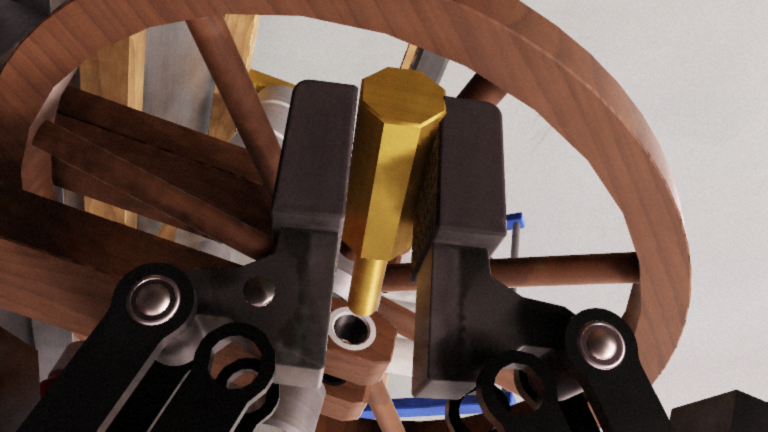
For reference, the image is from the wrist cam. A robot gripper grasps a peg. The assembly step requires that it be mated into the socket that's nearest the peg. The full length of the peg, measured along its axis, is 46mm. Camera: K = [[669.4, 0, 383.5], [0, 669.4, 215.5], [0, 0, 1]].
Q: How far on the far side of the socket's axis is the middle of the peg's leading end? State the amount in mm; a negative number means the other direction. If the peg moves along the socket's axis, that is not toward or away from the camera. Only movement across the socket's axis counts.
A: -0.3

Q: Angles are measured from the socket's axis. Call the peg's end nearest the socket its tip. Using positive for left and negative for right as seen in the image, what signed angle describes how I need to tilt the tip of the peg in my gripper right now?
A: 6°

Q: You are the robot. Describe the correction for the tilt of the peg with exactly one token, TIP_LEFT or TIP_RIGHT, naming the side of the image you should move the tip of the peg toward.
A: TIP_LEFT

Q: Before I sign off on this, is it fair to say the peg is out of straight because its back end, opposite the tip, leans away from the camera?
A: No

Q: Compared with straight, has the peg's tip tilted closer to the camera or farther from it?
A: Farther from the camera.

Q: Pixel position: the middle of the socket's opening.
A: (351, 328)

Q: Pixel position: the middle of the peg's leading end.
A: (361, 306)

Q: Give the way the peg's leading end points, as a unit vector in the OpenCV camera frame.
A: [-0.13, 0.64, 0.76]

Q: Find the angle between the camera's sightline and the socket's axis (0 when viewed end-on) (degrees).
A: 36

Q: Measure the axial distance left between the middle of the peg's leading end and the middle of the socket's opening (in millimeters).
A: 7.2

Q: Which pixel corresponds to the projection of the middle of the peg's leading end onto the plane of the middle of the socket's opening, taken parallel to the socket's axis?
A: (352, 330)

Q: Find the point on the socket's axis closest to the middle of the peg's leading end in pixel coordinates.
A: (361, 304)
